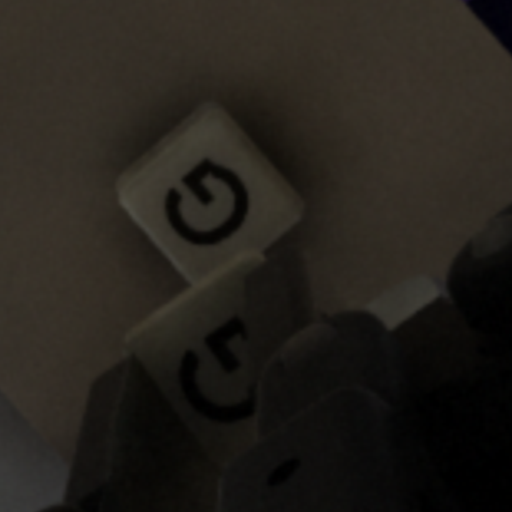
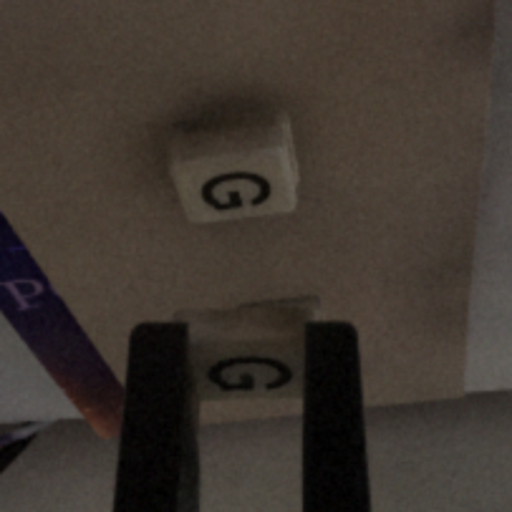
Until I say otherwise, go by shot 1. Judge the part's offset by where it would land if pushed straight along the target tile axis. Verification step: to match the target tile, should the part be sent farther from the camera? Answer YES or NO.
NO
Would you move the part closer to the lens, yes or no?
Yes
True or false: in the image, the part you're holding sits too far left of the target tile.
False
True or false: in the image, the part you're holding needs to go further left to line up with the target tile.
True
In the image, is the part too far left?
No
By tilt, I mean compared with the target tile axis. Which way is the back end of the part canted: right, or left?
It's canted right.
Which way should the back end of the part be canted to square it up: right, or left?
It should be canted left.
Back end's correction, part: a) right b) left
b
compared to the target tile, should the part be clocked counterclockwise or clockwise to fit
counterclockwise
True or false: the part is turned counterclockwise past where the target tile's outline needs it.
False
